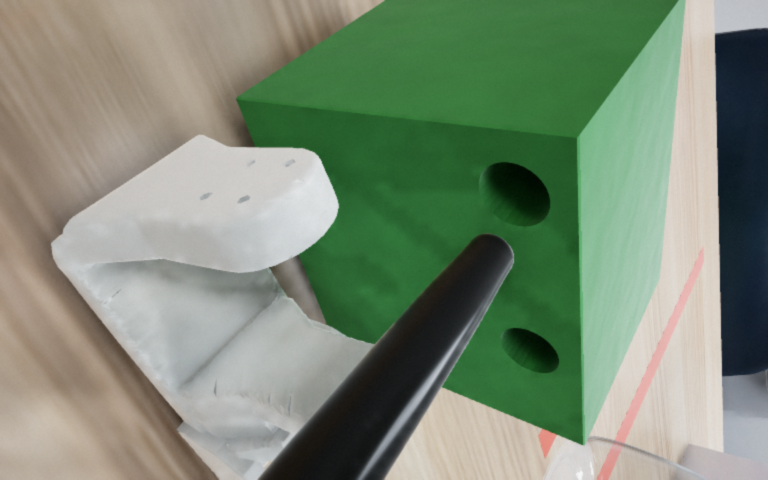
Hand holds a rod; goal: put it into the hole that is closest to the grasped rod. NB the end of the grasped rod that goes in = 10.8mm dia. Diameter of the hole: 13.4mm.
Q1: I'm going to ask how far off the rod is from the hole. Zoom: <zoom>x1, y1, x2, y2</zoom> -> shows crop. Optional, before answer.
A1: <zoom>300, 60, 650, 410</zoom>
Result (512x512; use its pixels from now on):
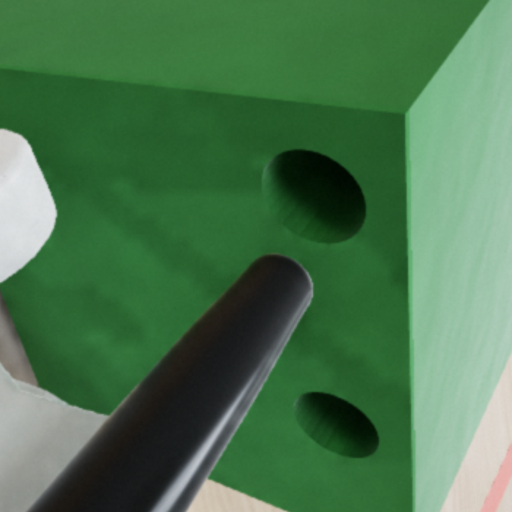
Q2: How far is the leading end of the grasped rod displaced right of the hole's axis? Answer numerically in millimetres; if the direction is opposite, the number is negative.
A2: 2.8
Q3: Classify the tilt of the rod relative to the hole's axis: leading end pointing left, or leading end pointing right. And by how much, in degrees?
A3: 0°
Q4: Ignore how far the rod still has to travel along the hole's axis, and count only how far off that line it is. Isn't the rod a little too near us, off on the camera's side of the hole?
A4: Yes
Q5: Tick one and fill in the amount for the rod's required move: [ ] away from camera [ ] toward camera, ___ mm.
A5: Away from camera, 4.0 mm
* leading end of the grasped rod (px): [288, 271]
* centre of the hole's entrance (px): [312, 198]
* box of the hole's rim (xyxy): [261, 149, 366, 243]
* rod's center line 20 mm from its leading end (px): [188, 405]
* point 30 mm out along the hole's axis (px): [180, 367]
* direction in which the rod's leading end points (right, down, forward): [0.56, -0.60, 0.56]
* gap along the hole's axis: 15.0 mm
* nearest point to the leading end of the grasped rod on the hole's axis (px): [252, 275]
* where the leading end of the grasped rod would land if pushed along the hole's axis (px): [347, 191]
